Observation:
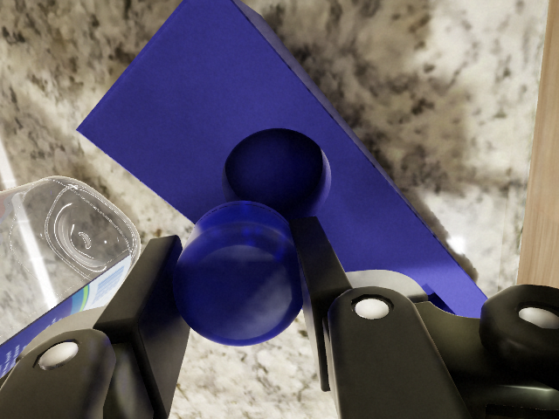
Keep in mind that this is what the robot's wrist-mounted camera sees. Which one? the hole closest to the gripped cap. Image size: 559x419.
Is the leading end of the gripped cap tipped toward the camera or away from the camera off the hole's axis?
Away
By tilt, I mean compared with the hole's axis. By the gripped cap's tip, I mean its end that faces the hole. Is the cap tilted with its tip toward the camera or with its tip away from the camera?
It's tilted 11° with its tip away from the camera.
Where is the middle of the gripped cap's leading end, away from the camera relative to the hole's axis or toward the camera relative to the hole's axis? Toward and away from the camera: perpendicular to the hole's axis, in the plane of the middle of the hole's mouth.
Away
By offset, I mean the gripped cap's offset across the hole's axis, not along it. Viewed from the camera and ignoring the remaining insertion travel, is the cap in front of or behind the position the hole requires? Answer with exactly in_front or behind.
behind
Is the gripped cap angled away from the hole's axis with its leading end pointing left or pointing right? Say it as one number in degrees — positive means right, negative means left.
0
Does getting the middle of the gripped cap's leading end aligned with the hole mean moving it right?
Yes
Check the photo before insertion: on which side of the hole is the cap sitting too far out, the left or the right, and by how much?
The left, 10 mm
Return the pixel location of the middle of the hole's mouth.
(277,182)
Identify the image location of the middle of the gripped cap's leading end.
(243,253)
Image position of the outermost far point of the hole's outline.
(277,230)
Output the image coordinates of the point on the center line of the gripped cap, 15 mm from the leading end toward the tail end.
(241,278)
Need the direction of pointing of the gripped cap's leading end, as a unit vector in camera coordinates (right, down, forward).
[-0.07, -0.26, 0.96]
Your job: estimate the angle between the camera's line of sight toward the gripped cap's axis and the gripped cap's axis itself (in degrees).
23 degrees
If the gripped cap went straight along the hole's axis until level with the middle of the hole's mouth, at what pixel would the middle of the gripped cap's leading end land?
(244,230)
